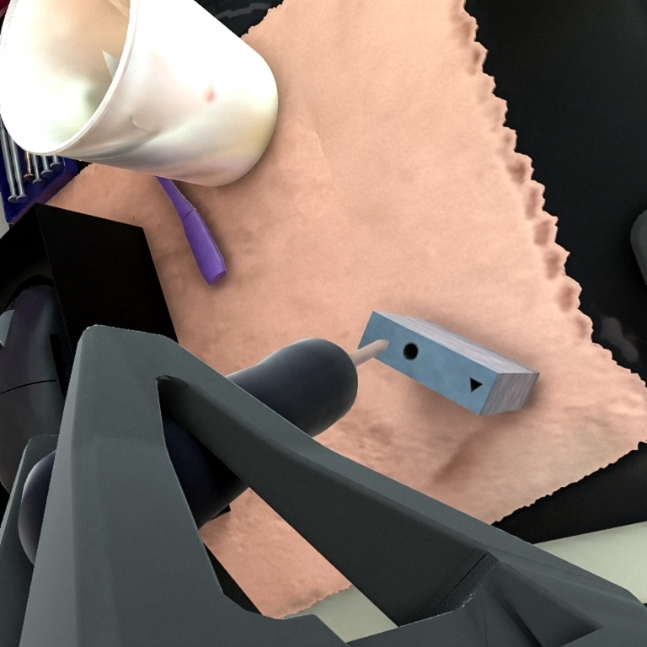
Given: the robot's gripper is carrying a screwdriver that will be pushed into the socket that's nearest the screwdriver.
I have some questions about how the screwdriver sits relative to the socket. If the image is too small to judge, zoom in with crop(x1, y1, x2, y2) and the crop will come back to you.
crop(330, 290, 440, 400)
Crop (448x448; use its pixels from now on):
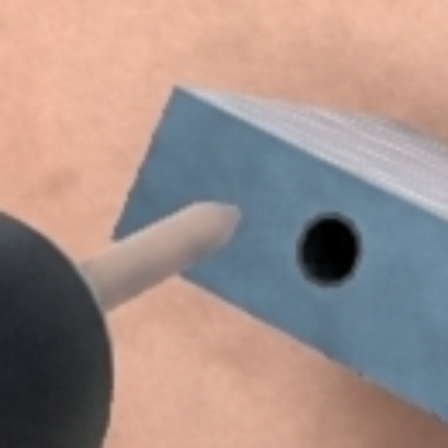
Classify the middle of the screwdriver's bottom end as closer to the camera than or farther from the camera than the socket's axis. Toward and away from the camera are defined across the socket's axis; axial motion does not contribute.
farther
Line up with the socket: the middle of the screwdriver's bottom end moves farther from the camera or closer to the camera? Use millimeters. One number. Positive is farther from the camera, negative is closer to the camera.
-1.8
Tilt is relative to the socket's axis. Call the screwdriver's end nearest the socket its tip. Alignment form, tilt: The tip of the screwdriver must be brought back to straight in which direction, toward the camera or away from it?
The tip must be brought back 13° toward the camera.
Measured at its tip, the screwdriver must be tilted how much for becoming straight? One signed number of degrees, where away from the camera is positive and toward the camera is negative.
-13°
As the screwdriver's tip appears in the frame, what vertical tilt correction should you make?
Tip tilted down
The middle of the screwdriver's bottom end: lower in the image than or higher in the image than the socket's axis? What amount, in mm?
higher, 2.5 mm
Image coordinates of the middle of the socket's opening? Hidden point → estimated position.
(329, 250)
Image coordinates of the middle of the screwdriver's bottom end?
(233, 212)
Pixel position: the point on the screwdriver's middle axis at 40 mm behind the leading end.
(60, 313)
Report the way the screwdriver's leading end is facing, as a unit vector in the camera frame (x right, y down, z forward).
[0.38, -0.14, 0.92]
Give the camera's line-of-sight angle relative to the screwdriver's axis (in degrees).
19°
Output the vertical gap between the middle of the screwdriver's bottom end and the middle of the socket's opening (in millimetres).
13.5 mm
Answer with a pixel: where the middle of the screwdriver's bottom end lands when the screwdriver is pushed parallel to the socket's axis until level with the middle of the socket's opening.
(311, 218)
